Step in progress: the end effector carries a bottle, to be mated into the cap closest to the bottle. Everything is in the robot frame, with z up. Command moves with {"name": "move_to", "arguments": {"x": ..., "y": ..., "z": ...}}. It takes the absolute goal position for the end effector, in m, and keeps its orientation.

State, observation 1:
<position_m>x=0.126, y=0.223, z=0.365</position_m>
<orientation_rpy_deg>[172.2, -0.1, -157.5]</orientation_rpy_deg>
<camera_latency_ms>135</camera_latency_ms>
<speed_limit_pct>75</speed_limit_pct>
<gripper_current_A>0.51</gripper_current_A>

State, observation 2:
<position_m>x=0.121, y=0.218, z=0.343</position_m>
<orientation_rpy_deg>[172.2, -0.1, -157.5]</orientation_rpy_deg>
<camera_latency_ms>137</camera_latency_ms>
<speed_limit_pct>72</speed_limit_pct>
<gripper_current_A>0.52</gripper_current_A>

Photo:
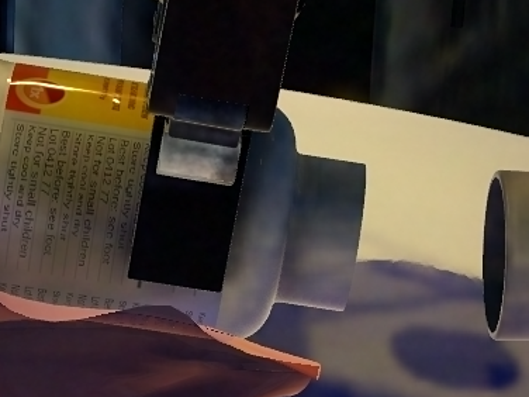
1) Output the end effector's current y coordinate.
0.218 m
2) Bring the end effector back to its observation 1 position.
{"name": "move_to", "arguments": {"x": 0.126, "y": 0.223, "z": 0.365}}
